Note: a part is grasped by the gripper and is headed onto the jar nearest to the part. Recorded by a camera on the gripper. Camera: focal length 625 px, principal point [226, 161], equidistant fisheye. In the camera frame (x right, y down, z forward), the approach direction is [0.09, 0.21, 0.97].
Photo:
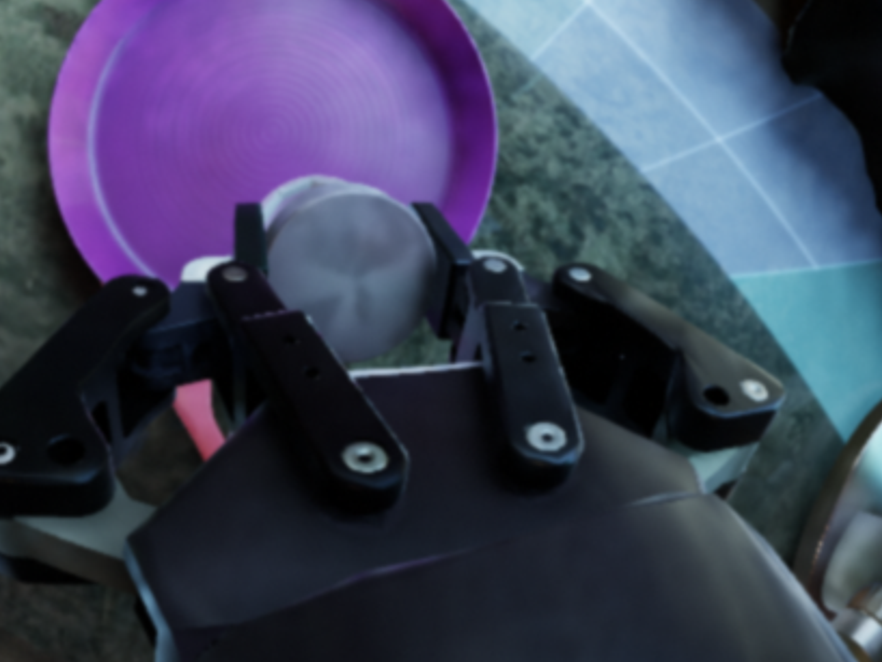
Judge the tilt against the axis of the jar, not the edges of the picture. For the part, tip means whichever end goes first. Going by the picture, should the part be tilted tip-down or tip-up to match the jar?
tip-down

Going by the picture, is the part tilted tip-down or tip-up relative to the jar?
tip-up

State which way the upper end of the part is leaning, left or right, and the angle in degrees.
Right, 5 degrees

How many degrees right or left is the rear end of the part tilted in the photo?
5° right.

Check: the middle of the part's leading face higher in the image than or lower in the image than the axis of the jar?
Lower

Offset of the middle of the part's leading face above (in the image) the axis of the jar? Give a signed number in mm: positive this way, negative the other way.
-6.1

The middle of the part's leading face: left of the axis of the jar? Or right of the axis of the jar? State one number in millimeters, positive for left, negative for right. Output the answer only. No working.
-4.6

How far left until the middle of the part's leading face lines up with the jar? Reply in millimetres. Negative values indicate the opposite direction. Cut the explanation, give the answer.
4.6
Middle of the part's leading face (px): [340, 264]
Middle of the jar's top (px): [320, 243]
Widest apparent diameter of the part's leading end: 166 px
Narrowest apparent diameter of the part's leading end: 156 px
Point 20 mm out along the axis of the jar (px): [325, 237]
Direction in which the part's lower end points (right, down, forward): [0.00, -0.09, 1.00]

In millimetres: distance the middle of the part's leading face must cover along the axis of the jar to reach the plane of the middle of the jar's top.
Unclear from nearly end-on: about 0 to 16 mm. A side view would settle it.
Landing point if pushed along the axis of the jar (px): [338, 266]
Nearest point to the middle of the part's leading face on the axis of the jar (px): [322, 241]
